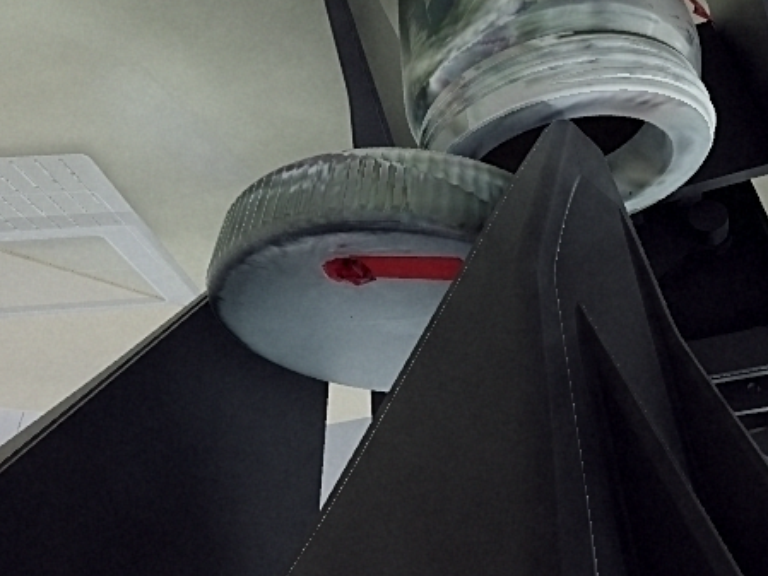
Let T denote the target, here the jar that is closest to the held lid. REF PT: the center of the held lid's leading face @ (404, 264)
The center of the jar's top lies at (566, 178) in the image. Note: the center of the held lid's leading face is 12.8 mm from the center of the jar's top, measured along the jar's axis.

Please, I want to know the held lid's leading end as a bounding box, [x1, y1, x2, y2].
[223, 143, 587, 339]
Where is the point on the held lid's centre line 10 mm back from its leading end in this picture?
(399, 327)
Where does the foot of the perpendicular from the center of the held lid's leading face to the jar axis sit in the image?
(583, 250)
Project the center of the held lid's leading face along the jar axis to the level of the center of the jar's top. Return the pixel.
(398, 189)
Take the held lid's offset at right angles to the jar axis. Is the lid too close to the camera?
Yes.
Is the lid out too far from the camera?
No
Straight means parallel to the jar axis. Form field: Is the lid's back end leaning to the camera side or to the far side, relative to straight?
The back end leans 9.9° to the camera side.
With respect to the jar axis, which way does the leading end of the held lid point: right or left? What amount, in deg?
Right, 6.8°
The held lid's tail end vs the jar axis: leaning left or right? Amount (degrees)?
Left, 6.8°
